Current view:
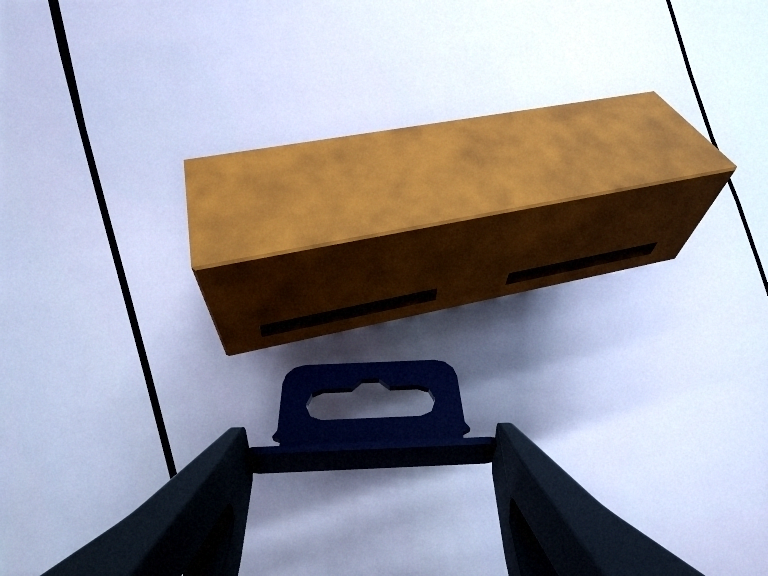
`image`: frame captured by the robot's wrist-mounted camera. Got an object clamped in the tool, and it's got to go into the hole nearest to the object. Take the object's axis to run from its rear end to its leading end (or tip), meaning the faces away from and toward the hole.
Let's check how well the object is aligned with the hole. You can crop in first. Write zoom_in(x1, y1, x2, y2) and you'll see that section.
zoom_in(150, 190, 520, 560)
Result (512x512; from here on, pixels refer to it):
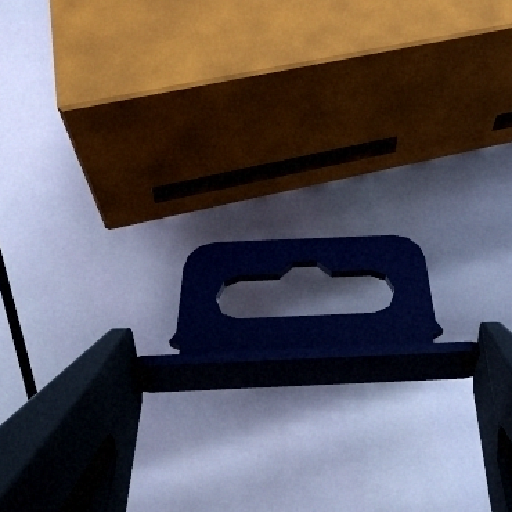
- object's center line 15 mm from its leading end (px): (306, 318)
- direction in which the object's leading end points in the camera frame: [-0.04, -0.72, 0.69]
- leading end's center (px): (304, 241)
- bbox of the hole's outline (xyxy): [150, 136, 397, 203]
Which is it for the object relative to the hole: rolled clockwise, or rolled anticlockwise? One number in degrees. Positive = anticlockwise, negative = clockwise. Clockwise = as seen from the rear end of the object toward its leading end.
1
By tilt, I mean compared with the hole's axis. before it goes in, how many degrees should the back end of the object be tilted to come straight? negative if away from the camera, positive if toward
-7°
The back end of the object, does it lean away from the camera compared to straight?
No
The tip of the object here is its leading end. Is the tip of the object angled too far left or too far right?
Too far right
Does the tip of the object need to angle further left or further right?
Further left
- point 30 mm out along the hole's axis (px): (325, 324)
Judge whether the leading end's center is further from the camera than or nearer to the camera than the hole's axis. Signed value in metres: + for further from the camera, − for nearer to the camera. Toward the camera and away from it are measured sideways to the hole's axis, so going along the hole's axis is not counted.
0.0077
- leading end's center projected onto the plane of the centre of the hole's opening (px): (288, 191)
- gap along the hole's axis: 0.0109 m
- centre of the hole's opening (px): (278, 169)
